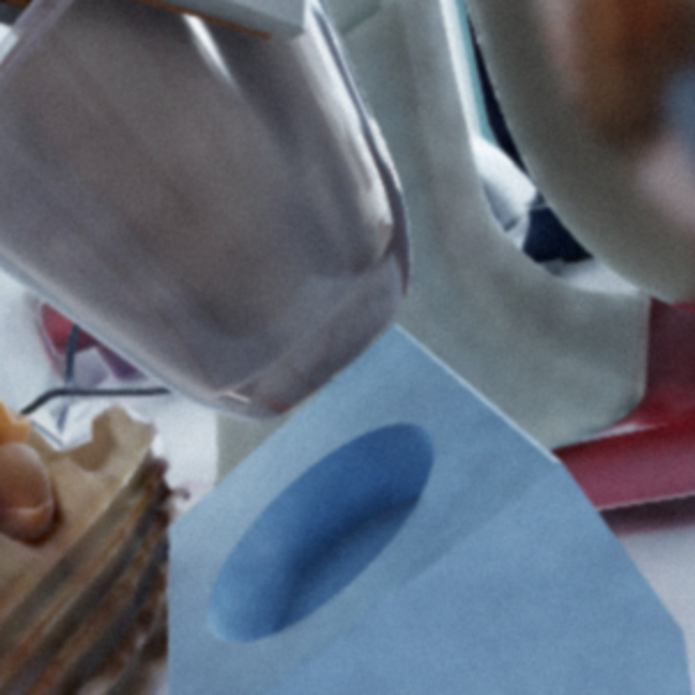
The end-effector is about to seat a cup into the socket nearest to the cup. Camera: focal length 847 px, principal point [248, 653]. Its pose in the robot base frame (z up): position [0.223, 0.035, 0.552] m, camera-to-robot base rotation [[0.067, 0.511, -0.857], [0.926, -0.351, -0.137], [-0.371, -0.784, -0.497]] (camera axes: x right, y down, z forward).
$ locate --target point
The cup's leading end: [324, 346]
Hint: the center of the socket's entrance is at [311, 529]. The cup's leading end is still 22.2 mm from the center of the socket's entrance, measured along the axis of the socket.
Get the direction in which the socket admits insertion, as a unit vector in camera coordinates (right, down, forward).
[0.67, 0.61, 0.43]
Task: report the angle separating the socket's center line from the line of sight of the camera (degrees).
67.3°
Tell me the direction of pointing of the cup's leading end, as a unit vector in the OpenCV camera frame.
[0.66, 0.62, 0.43]
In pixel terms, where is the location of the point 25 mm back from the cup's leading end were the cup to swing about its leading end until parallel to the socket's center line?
[233, 234]
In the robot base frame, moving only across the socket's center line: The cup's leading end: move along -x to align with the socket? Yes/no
No
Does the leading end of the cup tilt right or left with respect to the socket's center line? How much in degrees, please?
Left, 0.4°
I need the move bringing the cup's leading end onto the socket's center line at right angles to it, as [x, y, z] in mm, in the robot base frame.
[9.4, -21.8, -8.1]
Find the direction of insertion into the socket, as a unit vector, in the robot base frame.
[-0.01, 0.34, -0.94]
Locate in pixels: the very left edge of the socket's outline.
[208, 623]
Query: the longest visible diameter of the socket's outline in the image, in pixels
294 px
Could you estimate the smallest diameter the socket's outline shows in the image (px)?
113 px
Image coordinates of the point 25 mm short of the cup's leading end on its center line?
[233, 233]
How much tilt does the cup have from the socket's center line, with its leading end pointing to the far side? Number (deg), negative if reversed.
-0.2
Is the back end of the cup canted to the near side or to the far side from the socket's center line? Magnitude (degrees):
Far side, 0.2°
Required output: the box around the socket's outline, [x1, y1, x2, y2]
[207, 424, 433, 642]
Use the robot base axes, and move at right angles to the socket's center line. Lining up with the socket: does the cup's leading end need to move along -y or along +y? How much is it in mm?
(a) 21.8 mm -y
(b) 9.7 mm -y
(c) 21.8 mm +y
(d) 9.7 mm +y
a
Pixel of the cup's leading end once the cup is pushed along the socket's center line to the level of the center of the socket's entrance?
[396, 433]
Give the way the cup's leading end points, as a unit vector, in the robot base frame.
[-0.01, 0.34, -0.94]
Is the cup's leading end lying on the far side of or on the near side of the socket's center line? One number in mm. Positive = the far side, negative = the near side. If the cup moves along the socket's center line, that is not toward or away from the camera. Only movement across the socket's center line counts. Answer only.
7.3
